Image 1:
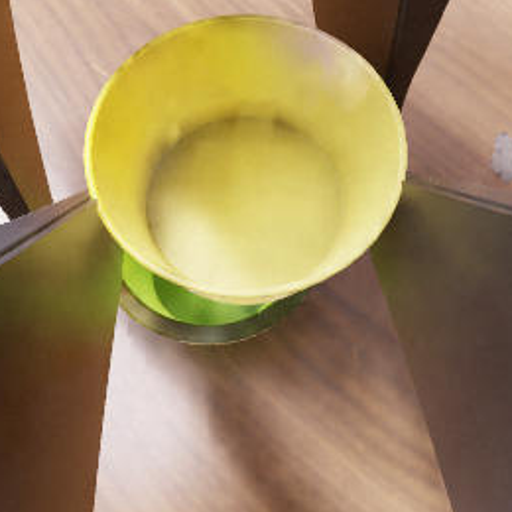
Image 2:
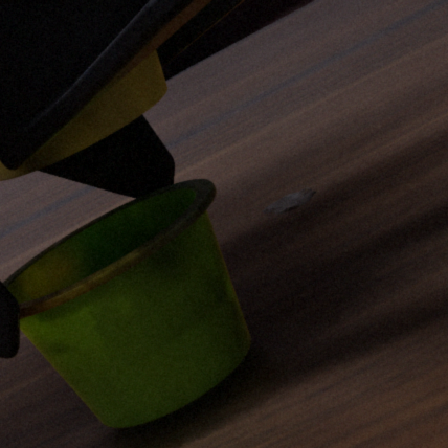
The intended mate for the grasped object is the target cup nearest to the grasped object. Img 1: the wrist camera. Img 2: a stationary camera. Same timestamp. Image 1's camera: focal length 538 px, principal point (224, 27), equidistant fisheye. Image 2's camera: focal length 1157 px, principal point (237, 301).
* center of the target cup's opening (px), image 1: (208, 229)
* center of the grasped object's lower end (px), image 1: (244, 202)
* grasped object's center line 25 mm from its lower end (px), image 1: (245, 144)
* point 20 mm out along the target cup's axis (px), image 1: (204, 193)
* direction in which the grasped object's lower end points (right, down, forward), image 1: [0.02, 0.66, 0.75]
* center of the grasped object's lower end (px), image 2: (79, 132)
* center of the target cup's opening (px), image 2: (98, 243)
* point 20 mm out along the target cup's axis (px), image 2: (51, 162)
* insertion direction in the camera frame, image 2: [0.46, 0.84, 0.29]
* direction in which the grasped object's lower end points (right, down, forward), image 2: [0.43, 0.84, 0.34]
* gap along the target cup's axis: 22.3 mm
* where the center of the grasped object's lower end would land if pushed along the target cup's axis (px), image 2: (129, 222)
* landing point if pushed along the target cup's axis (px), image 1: (242, 242)

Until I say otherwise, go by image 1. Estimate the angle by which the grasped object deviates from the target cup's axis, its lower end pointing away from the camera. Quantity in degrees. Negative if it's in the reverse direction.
2.9

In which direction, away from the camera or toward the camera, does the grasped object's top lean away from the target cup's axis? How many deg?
toward, 2.9°

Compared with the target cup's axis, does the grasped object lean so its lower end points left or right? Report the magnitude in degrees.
right, 0.7°

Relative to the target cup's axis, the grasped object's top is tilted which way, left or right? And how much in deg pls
left, 0.7°

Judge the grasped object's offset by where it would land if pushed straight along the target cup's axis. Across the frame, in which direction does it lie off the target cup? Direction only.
right

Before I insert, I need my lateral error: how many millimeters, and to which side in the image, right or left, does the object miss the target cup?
8.1 mm, right

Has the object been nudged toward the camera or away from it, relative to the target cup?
Toward it

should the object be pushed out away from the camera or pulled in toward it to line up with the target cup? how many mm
pushed out away from the camera, 3.5 mm
